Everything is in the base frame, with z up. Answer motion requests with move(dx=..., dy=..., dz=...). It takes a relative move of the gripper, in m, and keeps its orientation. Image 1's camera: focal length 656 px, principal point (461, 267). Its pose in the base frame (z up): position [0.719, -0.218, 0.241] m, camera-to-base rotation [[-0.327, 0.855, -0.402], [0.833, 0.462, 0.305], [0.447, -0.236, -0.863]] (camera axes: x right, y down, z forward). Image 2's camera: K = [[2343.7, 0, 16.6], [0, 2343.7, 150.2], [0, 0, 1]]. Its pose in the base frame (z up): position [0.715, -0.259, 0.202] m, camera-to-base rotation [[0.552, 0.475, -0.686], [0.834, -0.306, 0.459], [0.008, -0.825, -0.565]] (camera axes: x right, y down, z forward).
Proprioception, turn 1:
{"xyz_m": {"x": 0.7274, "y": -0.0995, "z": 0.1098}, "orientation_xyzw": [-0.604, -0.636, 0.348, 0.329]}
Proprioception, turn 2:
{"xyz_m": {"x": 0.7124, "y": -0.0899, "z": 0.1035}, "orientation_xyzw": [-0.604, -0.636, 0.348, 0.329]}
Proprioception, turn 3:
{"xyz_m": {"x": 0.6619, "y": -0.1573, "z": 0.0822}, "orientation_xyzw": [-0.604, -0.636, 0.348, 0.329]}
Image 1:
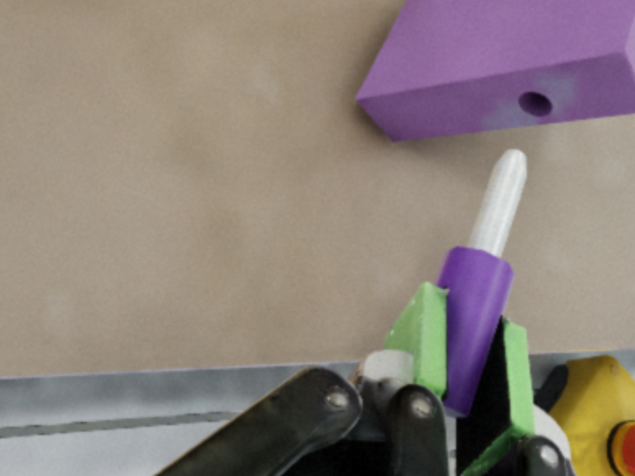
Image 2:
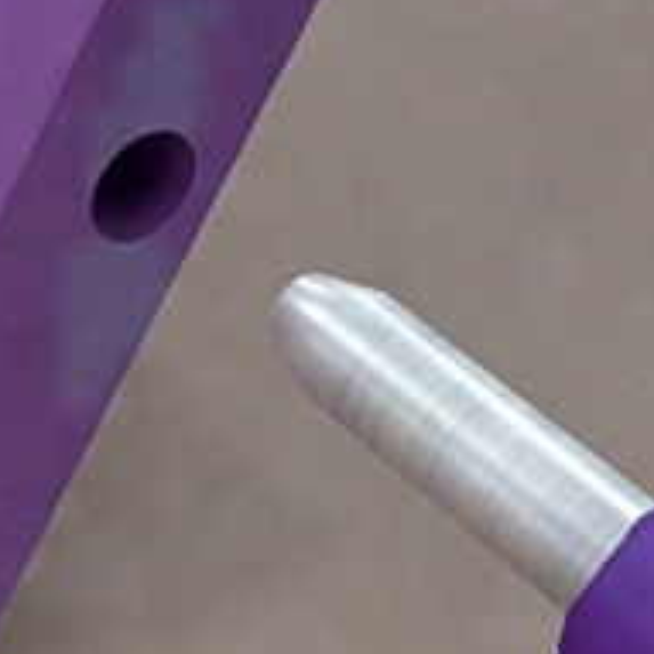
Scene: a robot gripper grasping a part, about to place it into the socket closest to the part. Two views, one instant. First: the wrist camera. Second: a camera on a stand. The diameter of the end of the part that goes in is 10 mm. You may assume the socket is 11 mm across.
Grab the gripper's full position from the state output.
{"x": 0.6619, "y": -0.1573, "z": 0.0822}
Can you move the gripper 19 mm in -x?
move(dx=-0.0190, dy=0.0000, dz=0.0000)
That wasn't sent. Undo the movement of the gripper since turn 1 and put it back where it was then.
move(dx=0.0655, dy=0.0578, dz=0.0276)
